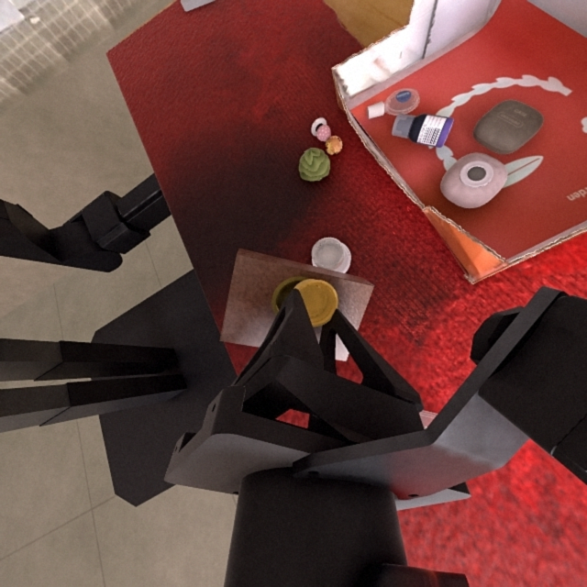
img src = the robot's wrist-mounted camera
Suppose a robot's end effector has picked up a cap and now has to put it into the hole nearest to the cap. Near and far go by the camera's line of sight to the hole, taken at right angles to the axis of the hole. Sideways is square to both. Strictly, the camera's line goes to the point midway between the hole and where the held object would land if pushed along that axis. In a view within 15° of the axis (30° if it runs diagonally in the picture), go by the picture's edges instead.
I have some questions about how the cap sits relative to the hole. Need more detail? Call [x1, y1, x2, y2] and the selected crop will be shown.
[240, 220, 370, 350]
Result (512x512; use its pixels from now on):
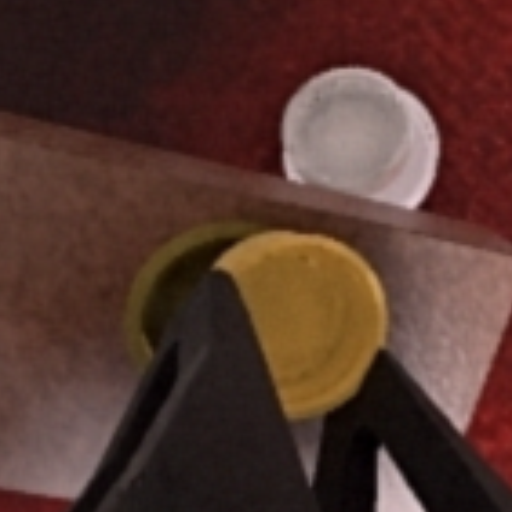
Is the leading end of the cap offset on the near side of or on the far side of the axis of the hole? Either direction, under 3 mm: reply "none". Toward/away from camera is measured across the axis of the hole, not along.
none
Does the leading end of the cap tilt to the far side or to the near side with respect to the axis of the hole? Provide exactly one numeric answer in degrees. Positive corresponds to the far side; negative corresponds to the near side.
4
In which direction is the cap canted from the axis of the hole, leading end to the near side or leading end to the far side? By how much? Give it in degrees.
Far side, 4 degrees
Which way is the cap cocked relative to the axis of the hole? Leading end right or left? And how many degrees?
Left, 10 degrees
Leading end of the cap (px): (274, 312)
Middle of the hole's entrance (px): (229, 321)
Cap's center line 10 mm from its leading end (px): (293, 325)
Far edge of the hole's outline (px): (263, 392)
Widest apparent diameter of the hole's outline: 175 px
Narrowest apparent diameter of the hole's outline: 160 px
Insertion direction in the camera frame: [-0.13, -0.32, 0.94]
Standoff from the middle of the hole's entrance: 5 mm
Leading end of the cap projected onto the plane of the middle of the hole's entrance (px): (269, 302)
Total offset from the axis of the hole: 8 mm
